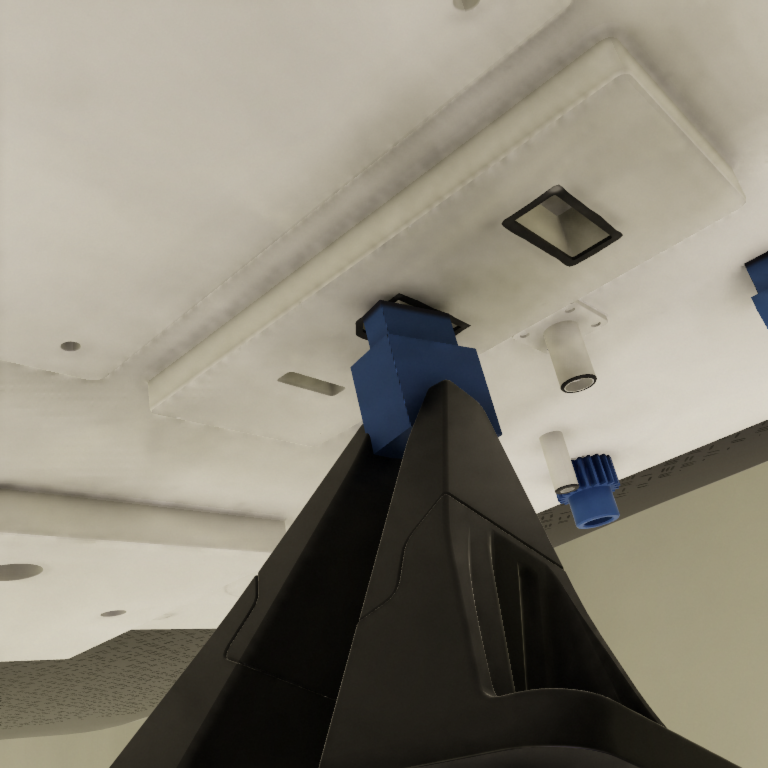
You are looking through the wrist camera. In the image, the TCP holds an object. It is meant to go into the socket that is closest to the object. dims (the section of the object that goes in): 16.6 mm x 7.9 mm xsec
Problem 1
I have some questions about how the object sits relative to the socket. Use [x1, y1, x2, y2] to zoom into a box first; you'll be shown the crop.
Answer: [320, 220, 540, 440]
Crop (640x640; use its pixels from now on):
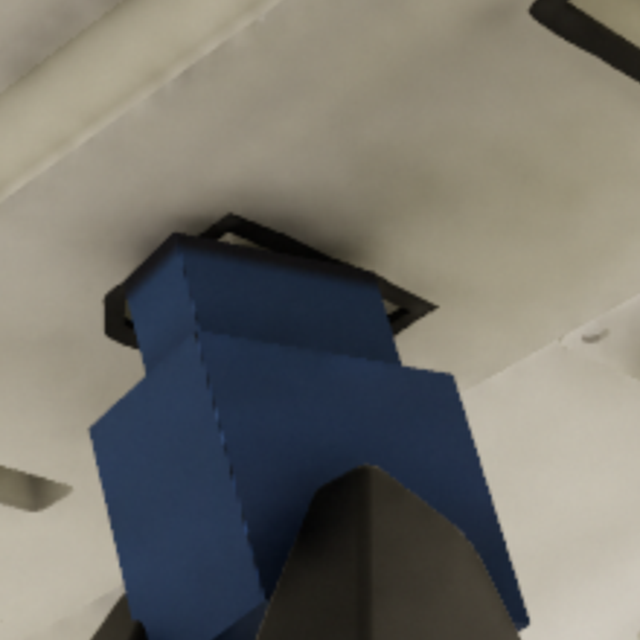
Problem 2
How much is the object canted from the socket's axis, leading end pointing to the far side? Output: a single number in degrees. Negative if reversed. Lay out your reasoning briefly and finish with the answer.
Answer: Leading end at (242, 285)
10 mm back along its center line: (278, 417)
If it were straight, that would be at (274, 418)
The difference has a component of 0.2 px to the near side
At about 7.04 px/mm, that's 0.2 / 7.04 = 0.0 mm
Its back end leans asin(0.0 / 10) = 0° that way
Final answer: 0
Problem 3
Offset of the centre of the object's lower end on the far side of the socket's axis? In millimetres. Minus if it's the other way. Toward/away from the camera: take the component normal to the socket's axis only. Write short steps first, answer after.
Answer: Leading end at (242, 285), socket at (259, 314)
Gap along the axis ≈ 2.0 mm
Pushed straight in, it lands at (236, 259)
Its miss has a component of 58.7 px to the near side
Scale that way ≈ 7.42 px/mm
Offset = 58.7 / 7.42 = 7.9 mm
Final answer: -7.9
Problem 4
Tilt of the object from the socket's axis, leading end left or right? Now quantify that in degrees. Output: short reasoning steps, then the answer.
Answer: Leading end at (242, 285)
10 mm back along its center line: (278, 417)
If it were straight, that would be at (274, 418)
The difference has a component of 3.9 px right
At about 15.79 px/mm, that's 3.9 / 15.79 = 0.2 mm
Its back end leans asin(0.2 / 10) = 1° that way, so its leading end points left
Final answer: left, 1°
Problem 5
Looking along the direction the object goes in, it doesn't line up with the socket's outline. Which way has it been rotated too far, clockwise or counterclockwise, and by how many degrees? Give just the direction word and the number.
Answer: counterclockwise 12
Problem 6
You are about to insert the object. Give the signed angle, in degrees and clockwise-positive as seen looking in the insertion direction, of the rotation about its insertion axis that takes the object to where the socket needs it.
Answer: +12°
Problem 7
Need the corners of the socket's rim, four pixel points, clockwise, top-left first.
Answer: (98, 317), (229, 231), (412, 311), (285, 386)
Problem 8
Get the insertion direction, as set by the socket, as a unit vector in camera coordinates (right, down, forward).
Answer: [-0.19, -0.88, 0.43]
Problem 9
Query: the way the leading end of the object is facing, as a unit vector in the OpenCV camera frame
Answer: [-0.22, -0.87, 0.44]
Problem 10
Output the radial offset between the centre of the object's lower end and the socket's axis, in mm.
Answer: 7.9 mm
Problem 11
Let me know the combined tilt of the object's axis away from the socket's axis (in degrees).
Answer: 1°
